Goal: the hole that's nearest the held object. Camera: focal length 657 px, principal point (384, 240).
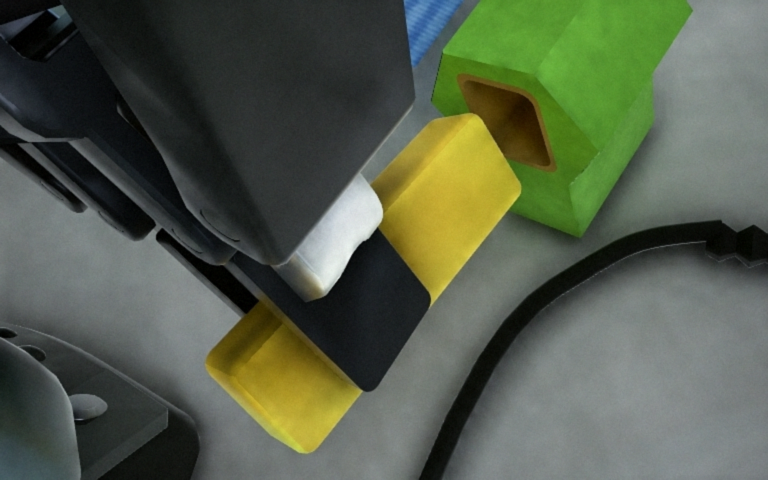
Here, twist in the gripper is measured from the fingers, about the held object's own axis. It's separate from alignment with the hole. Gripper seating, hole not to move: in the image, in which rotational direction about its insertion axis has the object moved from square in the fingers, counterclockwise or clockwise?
Counterclockwise
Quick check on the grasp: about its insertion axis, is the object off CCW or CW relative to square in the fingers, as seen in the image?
CCW
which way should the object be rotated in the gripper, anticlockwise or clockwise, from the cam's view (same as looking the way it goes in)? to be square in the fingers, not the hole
clockwise
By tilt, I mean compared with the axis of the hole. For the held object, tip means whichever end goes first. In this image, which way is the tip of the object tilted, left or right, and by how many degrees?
Right, 5 degrees
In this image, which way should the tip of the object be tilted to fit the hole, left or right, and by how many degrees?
Left, 5 degrees
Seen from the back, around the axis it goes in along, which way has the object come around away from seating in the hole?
Counterclockwise
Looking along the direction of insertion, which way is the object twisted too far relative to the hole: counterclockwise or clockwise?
counterclockwise
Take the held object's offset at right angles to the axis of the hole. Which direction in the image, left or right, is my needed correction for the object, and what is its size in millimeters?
Right, 2 mm
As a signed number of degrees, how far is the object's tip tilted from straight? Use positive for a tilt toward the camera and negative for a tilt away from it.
-11°
